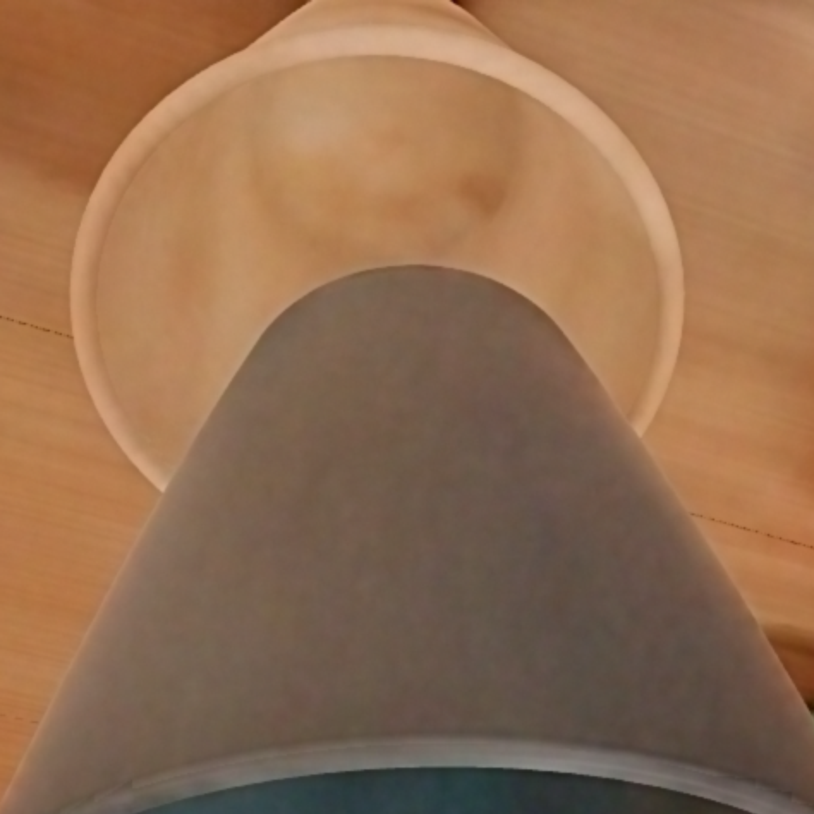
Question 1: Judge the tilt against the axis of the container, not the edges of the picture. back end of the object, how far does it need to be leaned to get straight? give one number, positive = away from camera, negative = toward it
-6°
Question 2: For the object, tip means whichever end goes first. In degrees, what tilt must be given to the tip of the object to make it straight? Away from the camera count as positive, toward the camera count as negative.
+6°
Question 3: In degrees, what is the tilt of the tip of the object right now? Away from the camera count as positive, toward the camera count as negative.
-6°
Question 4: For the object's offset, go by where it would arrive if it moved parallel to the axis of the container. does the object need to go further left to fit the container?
yes
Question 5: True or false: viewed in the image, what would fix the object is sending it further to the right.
False
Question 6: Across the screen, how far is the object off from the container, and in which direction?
5.2 mm to the right
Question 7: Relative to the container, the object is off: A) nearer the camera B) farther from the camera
B
